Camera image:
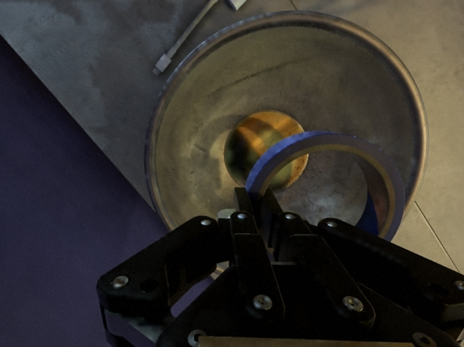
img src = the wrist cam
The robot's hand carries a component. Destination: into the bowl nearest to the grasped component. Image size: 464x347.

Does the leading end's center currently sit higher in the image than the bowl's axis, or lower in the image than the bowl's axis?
Lower
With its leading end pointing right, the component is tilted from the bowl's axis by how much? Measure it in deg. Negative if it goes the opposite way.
-0.4
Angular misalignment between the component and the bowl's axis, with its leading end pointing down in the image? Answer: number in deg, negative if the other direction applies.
-0.2
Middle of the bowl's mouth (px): (281, 169)
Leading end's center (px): (311, 199)
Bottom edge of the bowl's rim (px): (272, 282)
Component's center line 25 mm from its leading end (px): (323, 213)
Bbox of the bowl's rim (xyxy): [150, 20, 421, 281]
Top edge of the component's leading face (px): (318, 130)
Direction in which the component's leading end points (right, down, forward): [0.05, -0.28, 0.96]
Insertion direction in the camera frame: [0.06, -0.28, 0.96]
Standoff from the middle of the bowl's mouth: 8.7 mm
